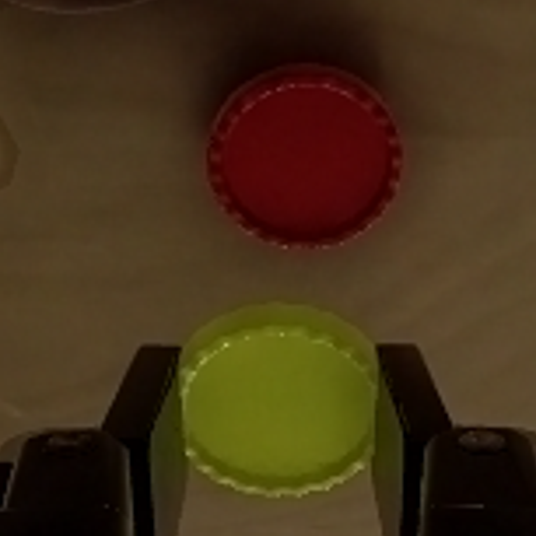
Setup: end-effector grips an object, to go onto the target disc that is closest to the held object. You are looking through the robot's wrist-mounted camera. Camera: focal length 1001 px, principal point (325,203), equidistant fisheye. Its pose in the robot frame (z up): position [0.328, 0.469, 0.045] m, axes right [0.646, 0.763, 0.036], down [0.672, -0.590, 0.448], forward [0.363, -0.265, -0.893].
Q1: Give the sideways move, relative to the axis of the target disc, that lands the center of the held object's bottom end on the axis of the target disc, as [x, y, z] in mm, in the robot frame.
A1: [-13.2, 17.4, 0.0]
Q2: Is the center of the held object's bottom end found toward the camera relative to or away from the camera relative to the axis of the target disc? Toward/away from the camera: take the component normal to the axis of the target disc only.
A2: away
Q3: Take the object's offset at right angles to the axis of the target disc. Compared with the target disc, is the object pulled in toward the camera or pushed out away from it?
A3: Pushed out
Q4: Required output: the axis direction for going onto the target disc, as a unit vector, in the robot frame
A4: [0.00, 0.00, -1.00]
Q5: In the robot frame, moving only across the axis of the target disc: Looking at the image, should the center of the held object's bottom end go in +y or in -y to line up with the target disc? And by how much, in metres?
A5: +y, 0.0174 m
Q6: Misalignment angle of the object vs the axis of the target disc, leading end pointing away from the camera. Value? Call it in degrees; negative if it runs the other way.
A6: -1
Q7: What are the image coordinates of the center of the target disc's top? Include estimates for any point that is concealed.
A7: (306,165)
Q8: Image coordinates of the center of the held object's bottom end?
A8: (279,391)
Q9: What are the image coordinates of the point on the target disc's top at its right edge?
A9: (403,164)
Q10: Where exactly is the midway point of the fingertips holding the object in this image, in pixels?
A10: (279,408)
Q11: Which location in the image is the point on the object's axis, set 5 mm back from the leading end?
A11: (278,413)
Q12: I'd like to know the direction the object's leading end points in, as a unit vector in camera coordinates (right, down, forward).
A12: [-0.03, -0.46, 0.89]
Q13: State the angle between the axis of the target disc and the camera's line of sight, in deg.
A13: 24°
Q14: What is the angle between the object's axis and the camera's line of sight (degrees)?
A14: 38°
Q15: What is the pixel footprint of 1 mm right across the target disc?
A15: 6.1
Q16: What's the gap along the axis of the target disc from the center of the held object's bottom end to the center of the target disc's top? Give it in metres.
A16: 0.0325 m
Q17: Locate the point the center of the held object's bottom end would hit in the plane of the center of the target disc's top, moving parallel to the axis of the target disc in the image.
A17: (279,277)
